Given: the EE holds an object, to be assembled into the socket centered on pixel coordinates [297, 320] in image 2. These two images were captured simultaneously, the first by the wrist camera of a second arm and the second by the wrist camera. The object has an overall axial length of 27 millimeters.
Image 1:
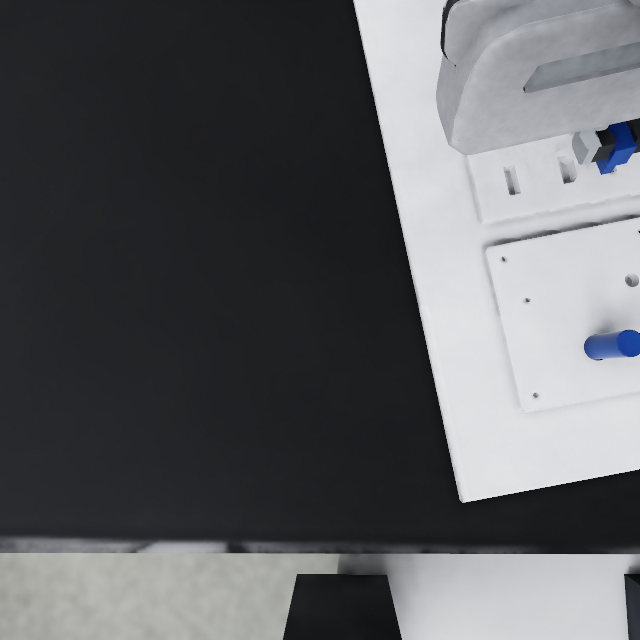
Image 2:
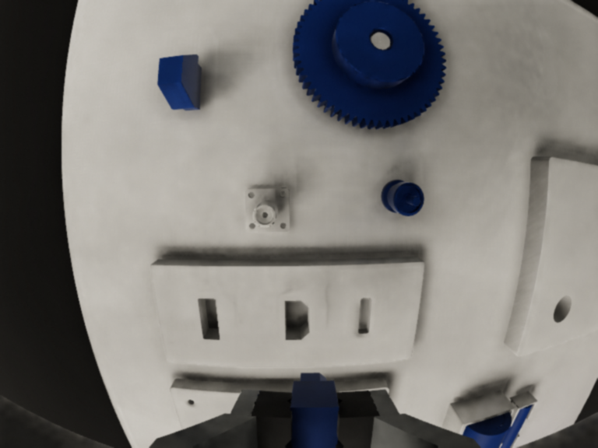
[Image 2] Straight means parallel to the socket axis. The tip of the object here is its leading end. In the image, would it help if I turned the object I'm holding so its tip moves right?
No
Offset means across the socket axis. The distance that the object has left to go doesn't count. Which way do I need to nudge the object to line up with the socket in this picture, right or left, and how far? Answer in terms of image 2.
Left, 3 mm
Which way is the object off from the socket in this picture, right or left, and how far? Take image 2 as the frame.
Right, 3 mm
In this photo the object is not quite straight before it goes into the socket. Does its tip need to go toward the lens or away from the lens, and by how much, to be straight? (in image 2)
Toward the lens, 14.3°
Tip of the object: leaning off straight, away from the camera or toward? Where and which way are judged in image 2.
Away
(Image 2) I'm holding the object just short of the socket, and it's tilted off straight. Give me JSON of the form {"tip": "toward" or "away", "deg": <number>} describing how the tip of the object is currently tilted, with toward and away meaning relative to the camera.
{"tip": "away", "deg": 14.3}
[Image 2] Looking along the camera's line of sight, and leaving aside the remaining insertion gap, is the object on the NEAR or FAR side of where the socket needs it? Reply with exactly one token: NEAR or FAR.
FAR
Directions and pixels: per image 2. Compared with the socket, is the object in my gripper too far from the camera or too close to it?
It's too far from the camera.
